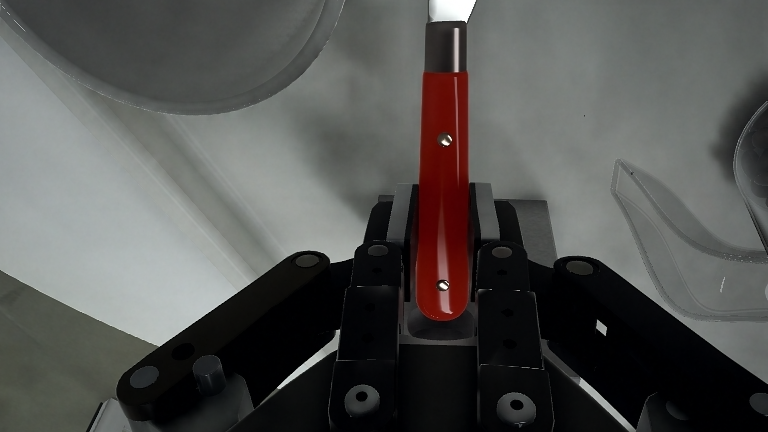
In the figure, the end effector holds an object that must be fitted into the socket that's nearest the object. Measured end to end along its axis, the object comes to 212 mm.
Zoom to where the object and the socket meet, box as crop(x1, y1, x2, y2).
crop(310, 90, 590, 370)
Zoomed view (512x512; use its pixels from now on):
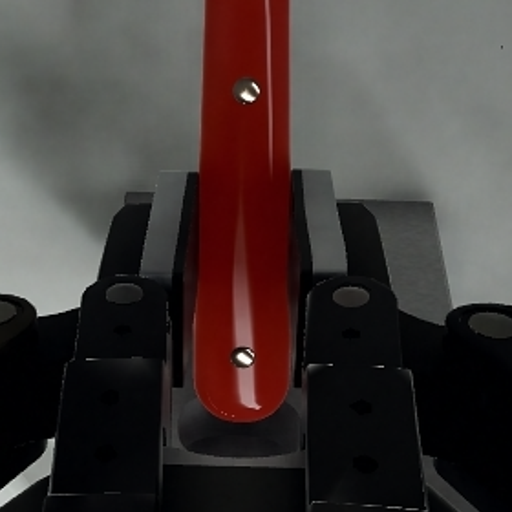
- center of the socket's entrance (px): (239, 427)
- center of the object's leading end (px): (240, 416)
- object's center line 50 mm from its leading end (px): (244, 173)
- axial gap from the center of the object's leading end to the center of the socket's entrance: 2.6 mm
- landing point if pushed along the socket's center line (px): (240, 425)
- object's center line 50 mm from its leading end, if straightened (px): (252, 217)

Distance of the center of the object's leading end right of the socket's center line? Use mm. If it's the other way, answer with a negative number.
0.0

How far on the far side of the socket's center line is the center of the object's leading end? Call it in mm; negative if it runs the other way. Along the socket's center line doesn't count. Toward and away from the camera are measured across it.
0.5

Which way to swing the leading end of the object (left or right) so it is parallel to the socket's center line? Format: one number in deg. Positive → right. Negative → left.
-2

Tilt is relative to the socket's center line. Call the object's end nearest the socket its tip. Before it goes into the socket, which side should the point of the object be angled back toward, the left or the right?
It should be angled back toward the left.

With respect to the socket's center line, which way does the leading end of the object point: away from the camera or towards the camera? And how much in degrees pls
towards, 17 degrees

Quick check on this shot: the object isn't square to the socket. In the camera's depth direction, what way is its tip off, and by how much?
Toward the camera, 17°
